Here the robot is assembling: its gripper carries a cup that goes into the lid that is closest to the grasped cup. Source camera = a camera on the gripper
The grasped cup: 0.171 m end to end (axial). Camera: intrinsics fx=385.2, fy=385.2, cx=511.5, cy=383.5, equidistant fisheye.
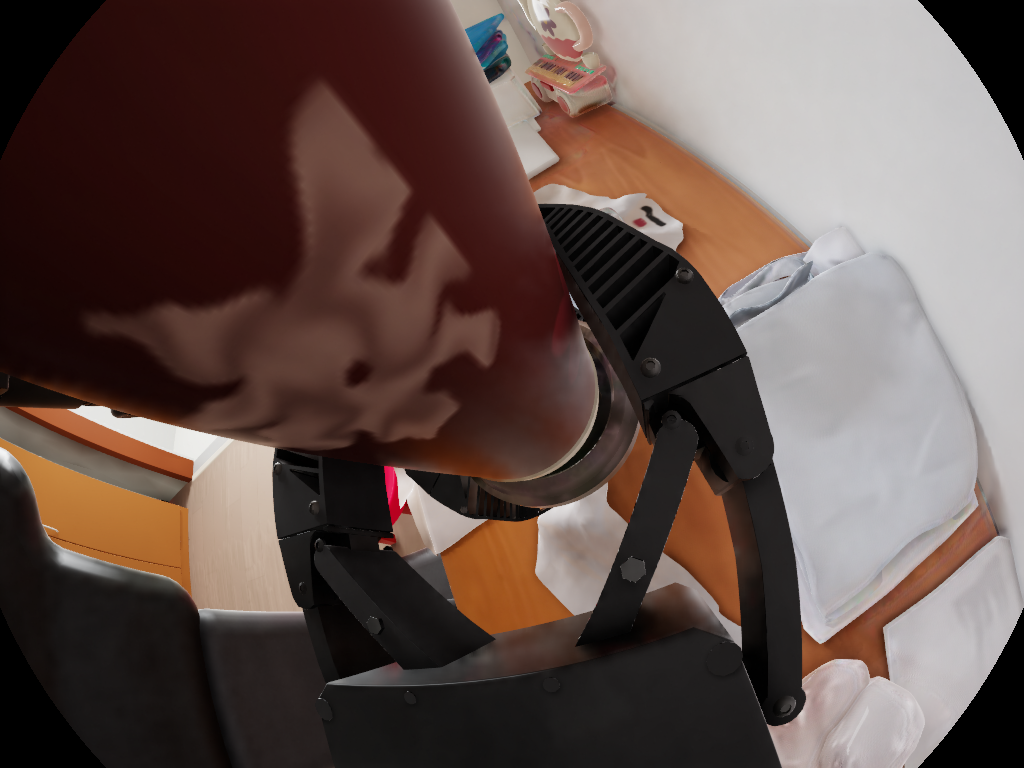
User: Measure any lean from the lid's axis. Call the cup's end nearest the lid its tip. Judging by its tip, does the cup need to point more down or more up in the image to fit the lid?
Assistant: down
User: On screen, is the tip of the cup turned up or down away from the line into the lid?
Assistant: up
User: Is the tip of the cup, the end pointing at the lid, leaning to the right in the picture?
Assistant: No
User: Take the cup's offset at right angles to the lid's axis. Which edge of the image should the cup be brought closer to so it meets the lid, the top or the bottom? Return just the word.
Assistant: top
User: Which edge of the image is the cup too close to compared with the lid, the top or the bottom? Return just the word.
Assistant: bottom
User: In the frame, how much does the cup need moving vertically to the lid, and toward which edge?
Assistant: 5.9 mm, toward the top edge
